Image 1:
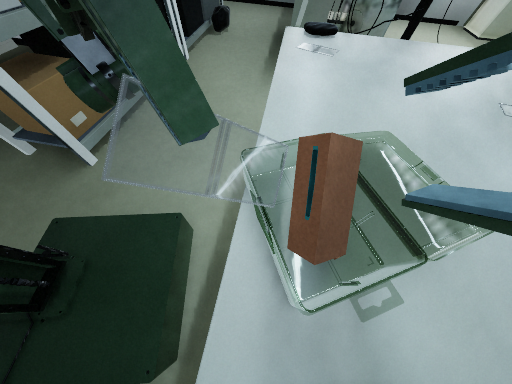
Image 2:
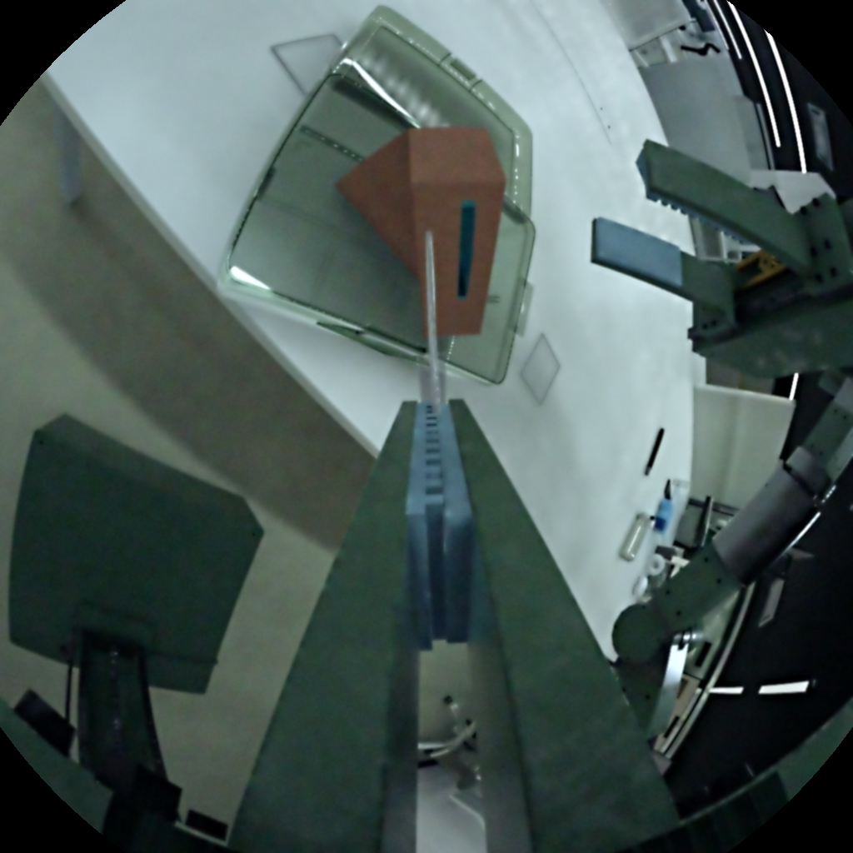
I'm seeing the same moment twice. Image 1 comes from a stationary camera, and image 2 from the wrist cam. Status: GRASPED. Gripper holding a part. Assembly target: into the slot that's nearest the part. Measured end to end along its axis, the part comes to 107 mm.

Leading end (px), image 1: [281, 177]
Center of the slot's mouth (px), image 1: [311, 184]
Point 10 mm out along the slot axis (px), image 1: [302, 183]
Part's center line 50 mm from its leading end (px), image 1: [224, 160]
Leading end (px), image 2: [431, 288]
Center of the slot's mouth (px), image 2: [465, 257]
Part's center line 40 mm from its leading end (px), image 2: [438, 376]
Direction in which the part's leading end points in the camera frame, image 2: [-0.04, -0.89, 0.46]
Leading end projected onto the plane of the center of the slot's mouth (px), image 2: [429, 252]
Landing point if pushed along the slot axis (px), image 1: [298, 178]
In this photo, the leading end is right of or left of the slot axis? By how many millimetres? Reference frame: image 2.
Left, 14.4 mm
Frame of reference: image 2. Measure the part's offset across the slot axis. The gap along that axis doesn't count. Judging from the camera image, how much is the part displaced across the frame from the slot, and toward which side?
14.4 mm toward the left
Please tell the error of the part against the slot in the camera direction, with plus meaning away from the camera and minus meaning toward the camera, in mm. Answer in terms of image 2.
-4.8 mm
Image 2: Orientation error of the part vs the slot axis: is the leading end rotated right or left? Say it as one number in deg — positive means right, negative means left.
-1
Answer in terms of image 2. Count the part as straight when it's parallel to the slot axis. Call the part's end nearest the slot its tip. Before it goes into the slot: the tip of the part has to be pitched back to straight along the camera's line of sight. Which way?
Toward the lens
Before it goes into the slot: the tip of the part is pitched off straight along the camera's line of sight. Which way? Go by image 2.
Away from the lens
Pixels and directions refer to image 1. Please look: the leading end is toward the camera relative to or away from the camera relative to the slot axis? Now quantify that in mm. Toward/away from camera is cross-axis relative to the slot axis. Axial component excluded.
Away, 14.5 mm
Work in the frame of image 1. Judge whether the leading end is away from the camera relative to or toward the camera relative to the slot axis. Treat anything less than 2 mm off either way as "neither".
Away
